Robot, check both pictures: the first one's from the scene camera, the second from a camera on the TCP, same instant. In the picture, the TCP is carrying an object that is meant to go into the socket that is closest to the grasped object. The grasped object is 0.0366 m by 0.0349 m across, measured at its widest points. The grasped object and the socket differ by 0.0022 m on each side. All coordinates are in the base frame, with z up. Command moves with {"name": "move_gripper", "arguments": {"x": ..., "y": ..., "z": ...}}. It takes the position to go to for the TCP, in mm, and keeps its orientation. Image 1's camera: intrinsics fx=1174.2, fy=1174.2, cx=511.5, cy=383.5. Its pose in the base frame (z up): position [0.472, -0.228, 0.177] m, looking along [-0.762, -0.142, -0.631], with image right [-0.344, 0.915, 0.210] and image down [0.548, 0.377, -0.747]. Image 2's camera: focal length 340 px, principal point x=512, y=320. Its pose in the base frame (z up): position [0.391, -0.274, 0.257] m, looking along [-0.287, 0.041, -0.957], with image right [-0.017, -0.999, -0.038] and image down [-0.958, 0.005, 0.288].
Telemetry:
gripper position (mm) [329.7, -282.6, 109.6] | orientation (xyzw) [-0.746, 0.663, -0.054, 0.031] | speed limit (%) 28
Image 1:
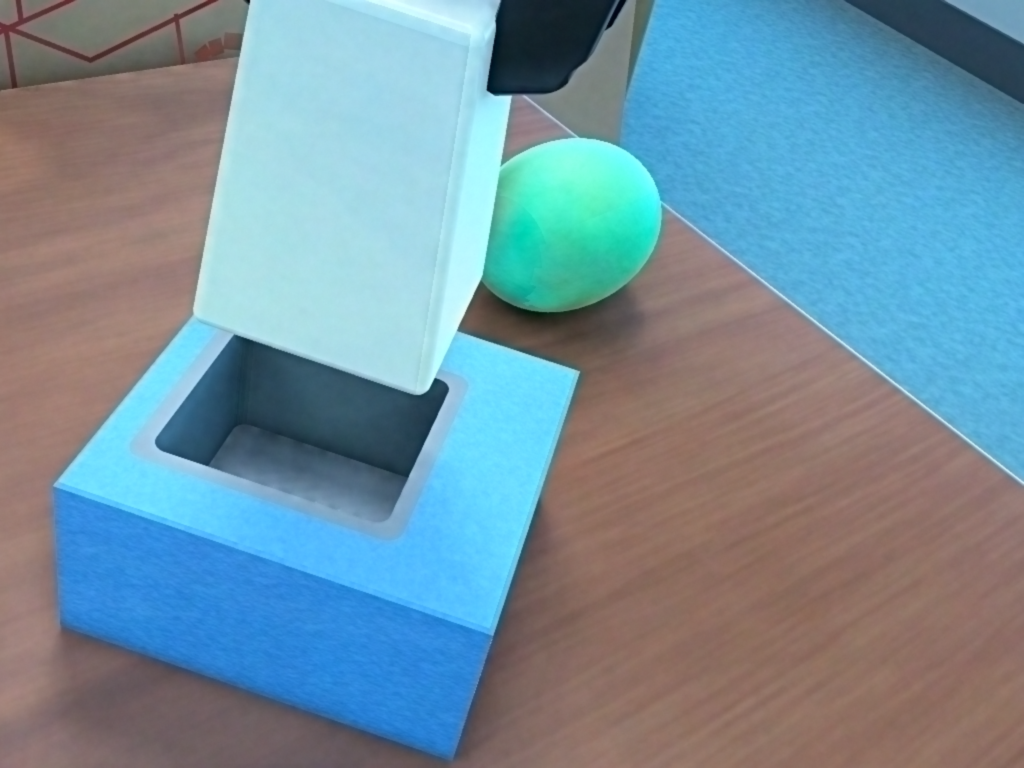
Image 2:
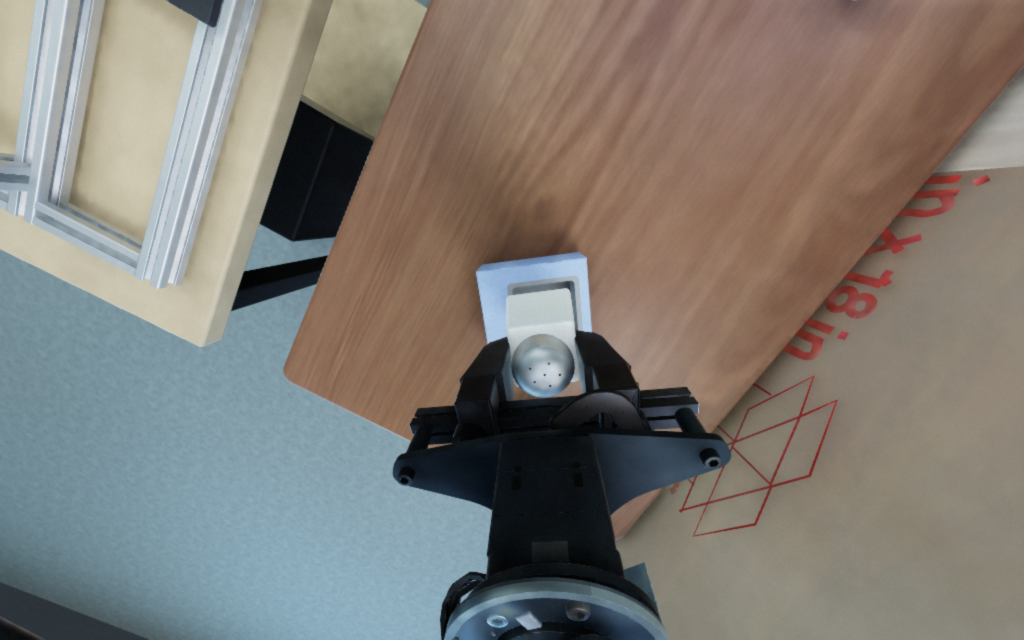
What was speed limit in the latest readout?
28%
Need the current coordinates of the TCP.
[329.7, -282.6, 109.6]
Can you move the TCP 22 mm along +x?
{"name": "move_gripper", "arguments": {"x": 351.7, "y": -282.6, "z": 109.6}}
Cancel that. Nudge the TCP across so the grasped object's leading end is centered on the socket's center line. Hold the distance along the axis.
{"name": "move_gripper", "arguments": {"x": 326.1, "y": -287.2, "z": 109.6}}
